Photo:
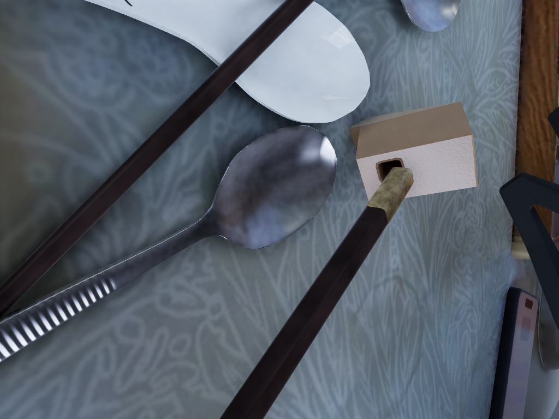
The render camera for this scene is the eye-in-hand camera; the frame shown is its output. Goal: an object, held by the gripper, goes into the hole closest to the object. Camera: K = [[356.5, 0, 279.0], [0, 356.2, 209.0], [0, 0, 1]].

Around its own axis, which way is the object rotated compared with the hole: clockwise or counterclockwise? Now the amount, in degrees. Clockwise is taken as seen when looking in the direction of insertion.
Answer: Clockwise, 3°

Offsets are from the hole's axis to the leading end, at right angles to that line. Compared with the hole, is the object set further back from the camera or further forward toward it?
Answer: Further forward

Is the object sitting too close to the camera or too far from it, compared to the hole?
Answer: Too close

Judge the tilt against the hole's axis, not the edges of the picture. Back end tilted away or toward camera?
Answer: away

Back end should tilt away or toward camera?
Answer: toward
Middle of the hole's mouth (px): (390, 170)
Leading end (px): (403, 174)
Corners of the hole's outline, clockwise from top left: (377, 163), (400, 159), (404, 177), (381, 181)
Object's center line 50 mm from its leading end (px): (331, 283)
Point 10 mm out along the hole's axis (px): (390, 185)
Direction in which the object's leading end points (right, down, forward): [0.57, -0.63, 0.52]
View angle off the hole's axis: 32°
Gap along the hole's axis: 14 mm
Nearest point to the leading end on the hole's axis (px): (390, 192)
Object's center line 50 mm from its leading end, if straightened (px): (410, 289)
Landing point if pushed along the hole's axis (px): (402, 153)
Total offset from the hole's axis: 9 mm
